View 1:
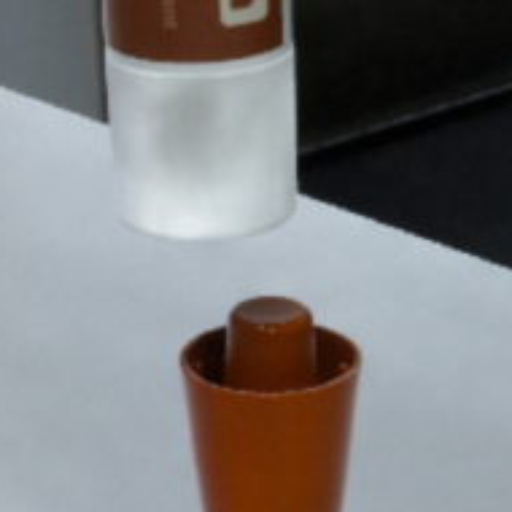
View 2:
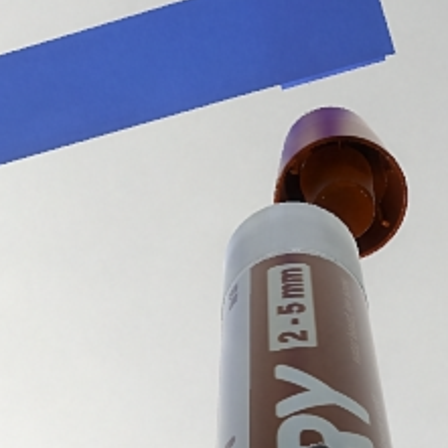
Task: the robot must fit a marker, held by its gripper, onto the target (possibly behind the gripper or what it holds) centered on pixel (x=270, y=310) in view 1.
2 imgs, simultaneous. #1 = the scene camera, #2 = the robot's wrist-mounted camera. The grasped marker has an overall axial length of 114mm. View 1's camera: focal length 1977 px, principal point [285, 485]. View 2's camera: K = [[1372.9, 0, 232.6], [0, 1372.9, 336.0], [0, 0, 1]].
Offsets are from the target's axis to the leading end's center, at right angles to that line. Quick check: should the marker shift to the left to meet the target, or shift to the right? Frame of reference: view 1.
It should shift to the right.
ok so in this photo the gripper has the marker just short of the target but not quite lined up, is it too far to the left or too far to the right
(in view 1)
too far to the left
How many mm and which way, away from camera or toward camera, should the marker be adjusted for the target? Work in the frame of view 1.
5.4 mm away from the camera.
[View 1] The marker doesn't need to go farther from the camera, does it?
Yes, it does.
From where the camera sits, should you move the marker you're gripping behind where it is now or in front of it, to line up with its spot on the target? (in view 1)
Behind
